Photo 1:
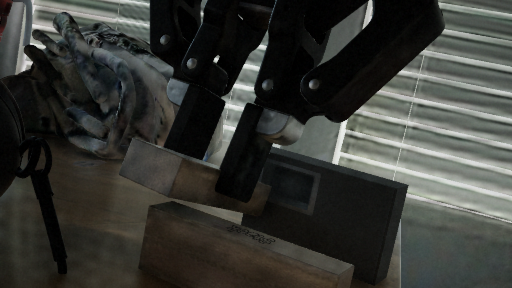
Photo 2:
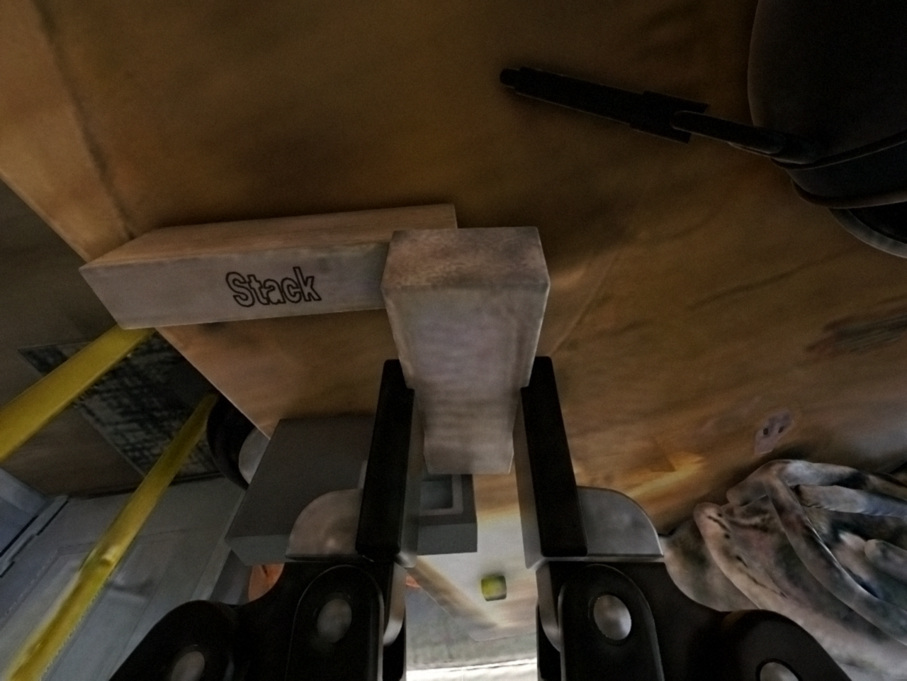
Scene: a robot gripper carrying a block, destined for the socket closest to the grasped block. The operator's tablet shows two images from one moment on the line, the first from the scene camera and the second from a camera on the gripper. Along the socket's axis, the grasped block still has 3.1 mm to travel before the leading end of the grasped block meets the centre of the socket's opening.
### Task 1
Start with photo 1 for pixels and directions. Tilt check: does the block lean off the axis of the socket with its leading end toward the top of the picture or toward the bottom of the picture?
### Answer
Down
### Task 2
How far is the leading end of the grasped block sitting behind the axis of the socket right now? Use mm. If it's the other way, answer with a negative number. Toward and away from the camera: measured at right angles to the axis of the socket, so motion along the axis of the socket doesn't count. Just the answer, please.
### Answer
20.4
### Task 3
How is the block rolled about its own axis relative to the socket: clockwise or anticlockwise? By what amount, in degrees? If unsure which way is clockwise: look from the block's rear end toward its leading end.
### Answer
Clockwise, 4 degrees
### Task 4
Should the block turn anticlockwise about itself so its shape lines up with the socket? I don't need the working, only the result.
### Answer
Yes
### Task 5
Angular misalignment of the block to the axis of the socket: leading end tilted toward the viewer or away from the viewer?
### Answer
Away
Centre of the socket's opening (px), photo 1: [285, 185]
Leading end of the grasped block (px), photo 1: [244, 192]
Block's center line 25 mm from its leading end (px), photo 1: [218, 185]
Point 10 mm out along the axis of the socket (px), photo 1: [275, 187]
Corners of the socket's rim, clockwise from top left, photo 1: [265, 161], [314, 176], [307, 210], [258, 194]
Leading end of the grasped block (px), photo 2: [468, 451]
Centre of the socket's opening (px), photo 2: [409, 484]
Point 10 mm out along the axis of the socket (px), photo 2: [405, 464]
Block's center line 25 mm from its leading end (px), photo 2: [467, 412]
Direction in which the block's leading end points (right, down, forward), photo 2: [0.04, 0.65, 0.76]
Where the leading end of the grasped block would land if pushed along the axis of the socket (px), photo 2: [468, 457]
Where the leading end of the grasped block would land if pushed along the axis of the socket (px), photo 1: [248, 192]
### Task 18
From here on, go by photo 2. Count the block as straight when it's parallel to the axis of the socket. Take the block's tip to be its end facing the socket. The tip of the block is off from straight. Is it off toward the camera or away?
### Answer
away
